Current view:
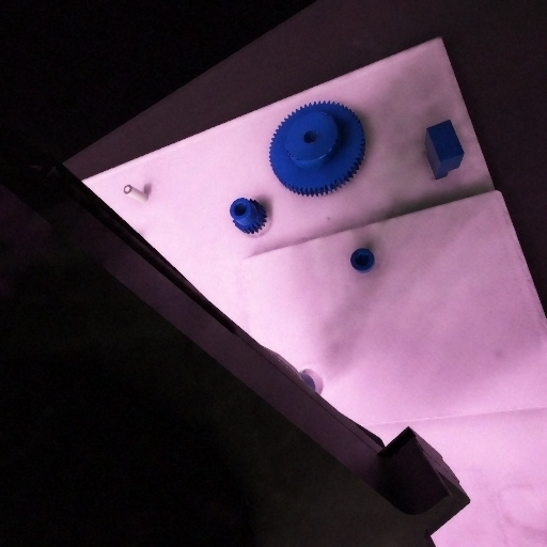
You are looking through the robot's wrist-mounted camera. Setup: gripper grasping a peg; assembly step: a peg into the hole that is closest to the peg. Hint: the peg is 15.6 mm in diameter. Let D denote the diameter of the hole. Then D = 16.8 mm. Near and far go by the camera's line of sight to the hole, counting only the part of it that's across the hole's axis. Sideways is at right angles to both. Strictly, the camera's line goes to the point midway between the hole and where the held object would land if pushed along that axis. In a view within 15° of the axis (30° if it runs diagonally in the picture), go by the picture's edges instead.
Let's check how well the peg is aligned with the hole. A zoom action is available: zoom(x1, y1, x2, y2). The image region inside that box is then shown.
zoom(240, 330, 350, 440)
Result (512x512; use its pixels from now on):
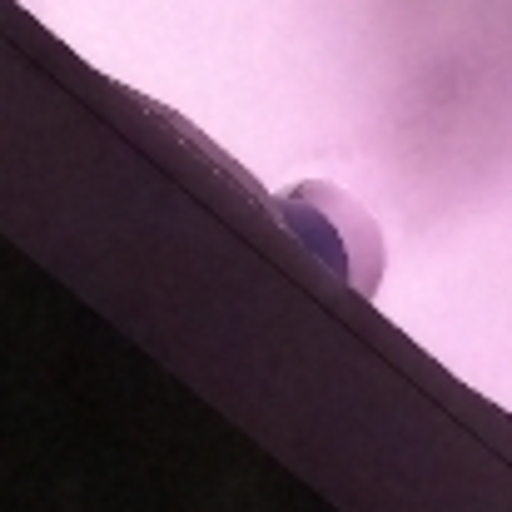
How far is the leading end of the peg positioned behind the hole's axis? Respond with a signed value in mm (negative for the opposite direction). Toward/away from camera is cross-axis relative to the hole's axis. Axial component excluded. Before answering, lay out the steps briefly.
Leading end at (282,274), hole at (315,251)
Gap along the axis ≈ 27.4 mm
Pushed straight in, it lands at (340,241)
Its miss has a component of 26.0 px toward the viewer
Scale that way ≈ 8.03 px/mm
Offset = 26.0 / 8.03 = 3.2 mm
So: -3.2
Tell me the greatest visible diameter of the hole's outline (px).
147
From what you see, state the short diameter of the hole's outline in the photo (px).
134
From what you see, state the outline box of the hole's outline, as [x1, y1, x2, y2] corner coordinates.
[249, 179, 384, 324]
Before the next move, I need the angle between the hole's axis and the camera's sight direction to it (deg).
16
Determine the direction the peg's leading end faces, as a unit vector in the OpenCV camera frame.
[0.47, 0.29, 0.83]
